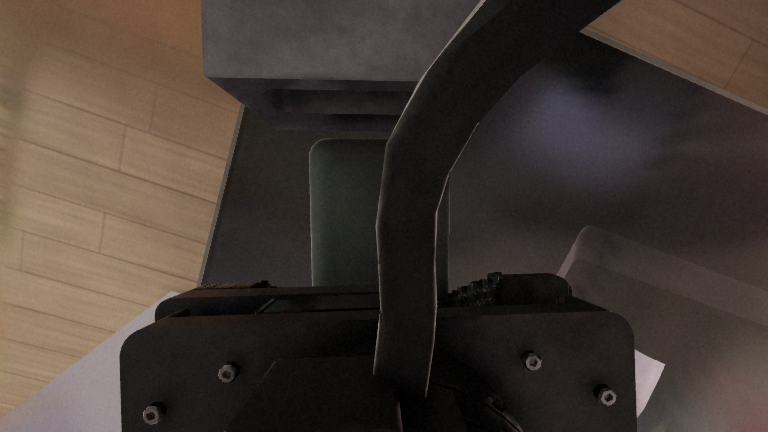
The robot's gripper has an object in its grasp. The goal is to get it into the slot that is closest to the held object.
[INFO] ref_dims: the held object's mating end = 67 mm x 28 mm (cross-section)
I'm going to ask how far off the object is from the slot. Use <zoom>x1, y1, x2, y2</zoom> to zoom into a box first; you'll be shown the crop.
<zoom>120, 0, 490, 370</zoom>
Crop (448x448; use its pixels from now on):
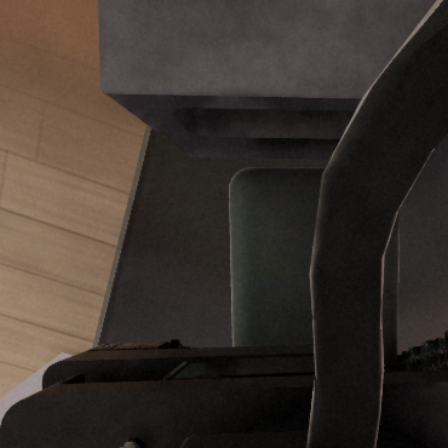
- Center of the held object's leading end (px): (314, 169)
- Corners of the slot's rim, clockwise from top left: (161, 107), (384, 111), (367, 139), (193, 136)
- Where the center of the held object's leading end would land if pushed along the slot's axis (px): (315, 138)
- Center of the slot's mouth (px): (278, 125)

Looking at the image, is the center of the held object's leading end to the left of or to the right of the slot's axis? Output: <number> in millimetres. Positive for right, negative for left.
14.0

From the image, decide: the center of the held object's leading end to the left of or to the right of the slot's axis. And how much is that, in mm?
14.0 mm right
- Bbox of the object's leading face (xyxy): [237, 164, 392, 174]

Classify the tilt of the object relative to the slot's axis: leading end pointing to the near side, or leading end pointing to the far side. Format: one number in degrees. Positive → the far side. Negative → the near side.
-1
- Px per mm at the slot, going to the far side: 0.9

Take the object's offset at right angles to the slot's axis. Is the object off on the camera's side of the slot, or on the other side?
the other side

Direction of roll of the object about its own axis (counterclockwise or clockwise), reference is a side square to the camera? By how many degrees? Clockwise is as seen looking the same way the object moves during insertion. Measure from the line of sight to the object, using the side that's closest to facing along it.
1 degree clockwise
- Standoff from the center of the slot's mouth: 12.5 mm
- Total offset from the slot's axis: 20.5 mm
